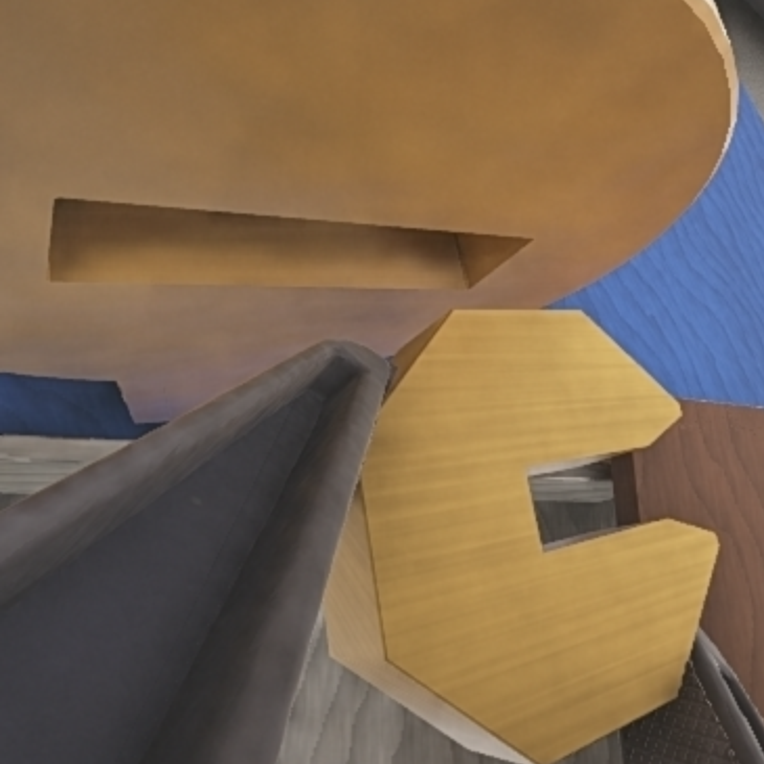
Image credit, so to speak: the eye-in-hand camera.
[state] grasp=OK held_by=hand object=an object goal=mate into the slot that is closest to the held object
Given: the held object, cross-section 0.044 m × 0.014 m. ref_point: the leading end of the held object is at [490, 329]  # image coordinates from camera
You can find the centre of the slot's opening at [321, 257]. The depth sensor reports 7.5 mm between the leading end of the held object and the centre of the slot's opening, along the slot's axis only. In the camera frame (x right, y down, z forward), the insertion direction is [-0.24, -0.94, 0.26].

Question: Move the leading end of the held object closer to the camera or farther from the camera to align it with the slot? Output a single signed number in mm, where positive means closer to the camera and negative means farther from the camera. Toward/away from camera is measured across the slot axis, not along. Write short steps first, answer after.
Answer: Leading end at [490, 329], slot at [321, 257]
Gap along the axis ≈ 7.5 mm
Pushed straight in, it lands at [477, 273]
Its miss has a component of 42.9 px farther from the camera
Scale that way ≈ 3.43 px/mm
Offset = 42.9 / 3.43 = 12.5 mm
=> 12.5

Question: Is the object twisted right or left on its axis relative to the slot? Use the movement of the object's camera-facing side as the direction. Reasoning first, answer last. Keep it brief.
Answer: Across its leading end, its midline runs from [411, 330] to [557, 328]
Matched to the slot, that would run from [412, 329] to [556, 329]
So it's rolled about 2° left
=> left

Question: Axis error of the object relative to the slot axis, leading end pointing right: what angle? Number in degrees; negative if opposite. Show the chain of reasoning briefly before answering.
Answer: Leading end at [490, 329]
30 mm back along its center line: [544, 584]
If it were straight, that would be at [550, 583]
The difference has a component of 5.6 px left
At about 9.03 px/mm, that's 5.6 / 9.03 = 0.6 mm
Its rear end leans asin(0.6 / 30) = 1° that way, so its leading end points right
=> 1

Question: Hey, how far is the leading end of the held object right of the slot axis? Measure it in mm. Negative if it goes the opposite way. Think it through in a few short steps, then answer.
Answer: Leading end at [490, 329], slot at [321, 257]
Gap along the axis ≈ 7.5 mm
Pushed straight in, it lands at [477, 273]
Its miss has a component of 147.8 px right
Scale that way ≈ 8.88 px/mm
Offset = 147.8 / 8.88 = 16.6 mm
=> 16.6
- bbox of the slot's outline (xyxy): [45, 197, 534, 290]
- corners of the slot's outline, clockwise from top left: [54, 197], [534, 238], [468, 290], [45, 281]
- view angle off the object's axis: 74°
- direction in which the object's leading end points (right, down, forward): [-0.22, -0.94, 0.26]
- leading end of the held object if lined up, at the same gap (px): [333, 325]
